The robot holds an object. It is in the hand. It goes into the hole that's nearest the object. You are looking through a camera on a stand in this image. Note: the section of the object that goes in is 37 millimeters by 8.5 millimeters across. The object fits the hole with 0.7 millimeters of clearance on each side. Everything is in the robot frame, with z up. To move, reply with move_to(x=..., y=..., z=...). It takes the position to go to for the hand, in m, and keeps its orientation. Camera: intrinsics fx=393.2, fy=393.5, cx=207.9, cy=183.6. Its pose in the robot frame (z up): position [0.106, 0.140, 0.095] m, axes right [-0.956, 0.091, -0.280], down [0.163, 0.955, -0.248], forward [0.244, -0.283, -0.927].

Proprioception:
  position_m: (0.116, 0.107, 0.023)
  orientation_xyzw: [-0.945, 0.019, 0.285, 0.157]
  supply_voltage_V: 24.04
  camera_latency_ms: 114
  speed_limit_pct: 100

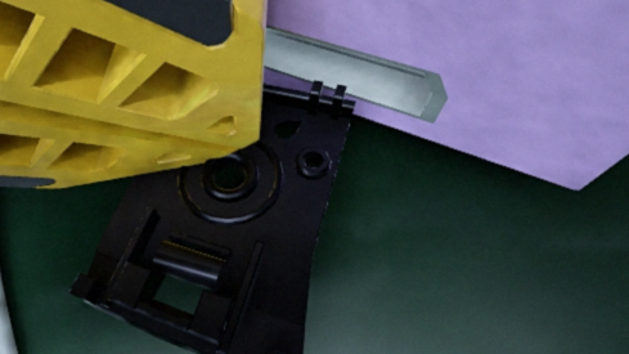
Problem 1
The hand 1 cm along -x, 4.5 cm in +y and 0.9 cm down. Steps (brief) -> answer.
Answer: Now at (0.116, 0.107, 0.023)
Move by (-0.010, 0.045, -0.009)
x: 0.116 - 0.010 = 0.106
y: 0.107 + 0.045 = 0.152
z: 0.023 - 0.009 = 0.014
Final answer: move_to(x=0.106, y=0.152, z=0.014)
